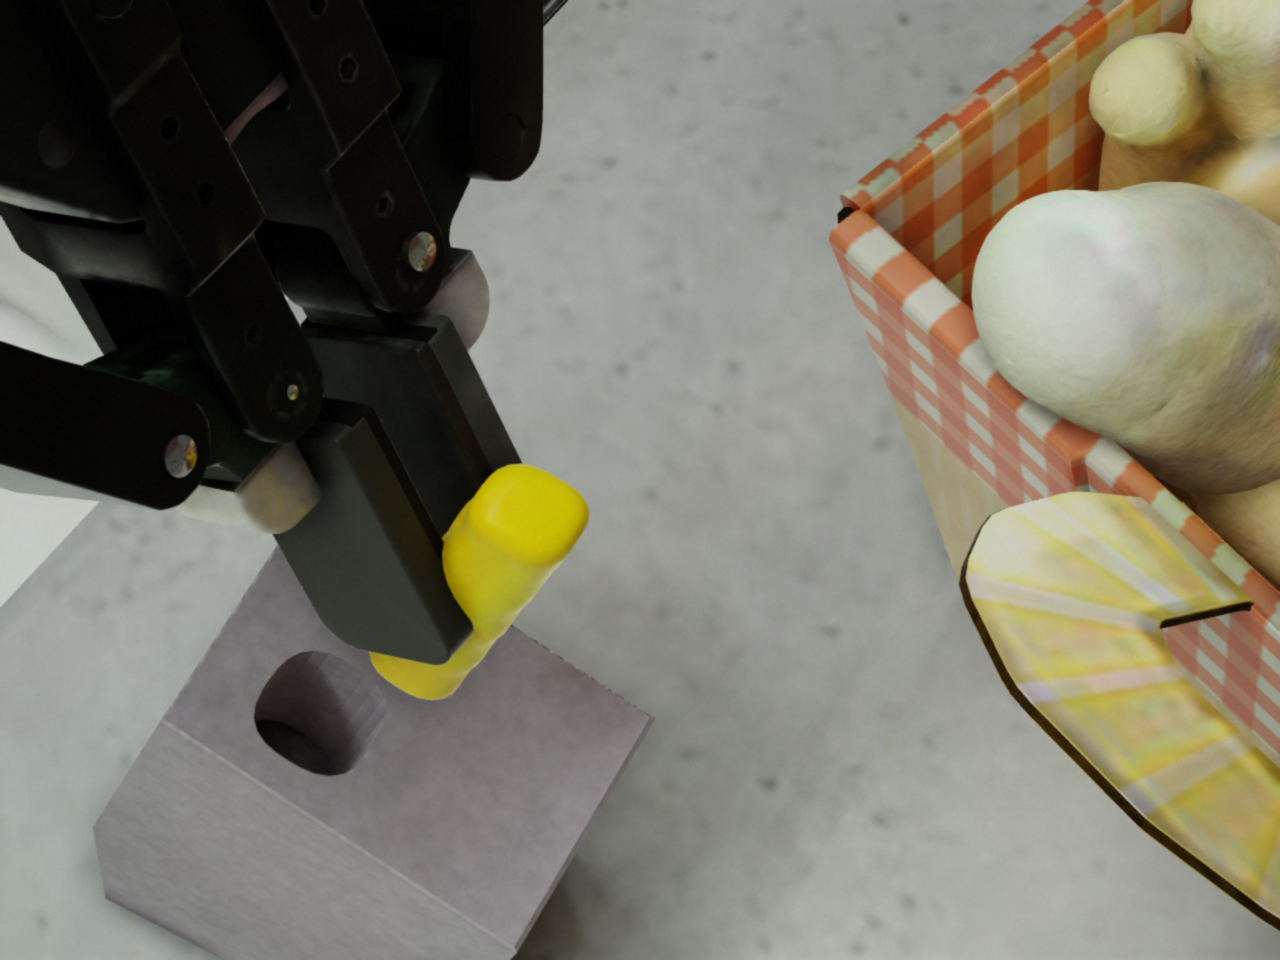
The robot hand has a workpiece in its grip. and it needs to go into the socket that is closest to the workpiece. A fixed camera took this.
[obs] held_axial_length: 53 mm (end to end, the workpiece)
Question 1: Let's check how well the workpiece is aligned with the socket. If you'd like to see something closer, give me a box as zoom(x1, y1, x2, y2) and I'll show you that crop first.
zoom(200, 420, 610, 830)
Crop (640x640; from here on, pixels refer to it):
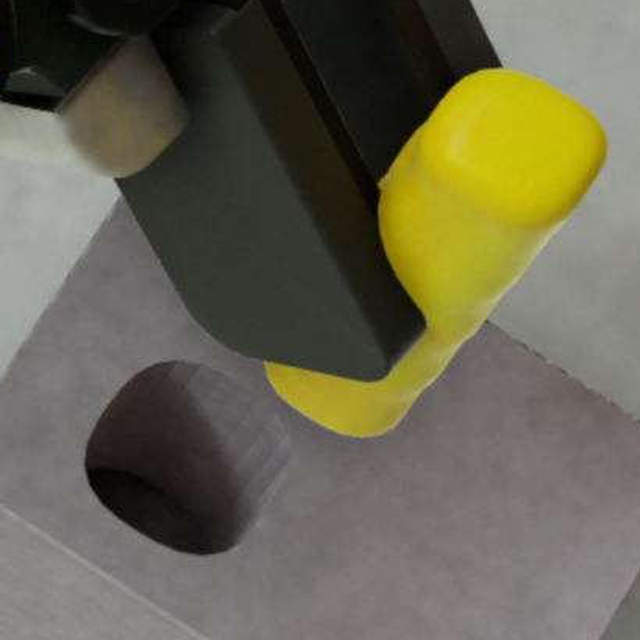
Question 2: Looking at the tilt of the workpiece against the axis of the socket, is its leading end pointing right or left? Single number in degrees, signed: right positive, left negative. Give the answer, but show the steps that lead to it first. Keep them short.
Leading end at (341, 369)
50 mm back along its center line: (514, 147)
If it were straight, that would be at (519, 136)
The difference has a component of 5.4 px left
At about 13.01 px/mm, that's 5.4 / 13.01 = 0.4 mm
Its tail end leans asin(0.4 / 50) = 0° that way
So: 0
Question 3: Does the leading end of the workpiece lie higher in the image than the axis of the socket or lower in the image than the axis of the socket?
lower
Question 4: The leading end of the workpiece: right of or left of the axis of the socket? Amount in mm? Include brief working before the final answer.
Leading end at (341, 369), socket at (189, 458)
Gap along the axis ≈ 25.9 mm
Pushed straight in, it lands at (260, 475)
Its miss has a component of 71.1 px right
Scale that way ≈ 11.63 px/mm
Offset = 71.1 / 11.63 = 6.1 mm
So: right, 6.1 mm
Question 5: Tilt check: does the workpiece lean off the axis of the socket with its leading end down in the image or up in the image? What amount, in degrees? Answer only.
up, 1°
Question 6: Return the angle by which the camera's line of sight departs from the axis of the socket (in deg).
24°
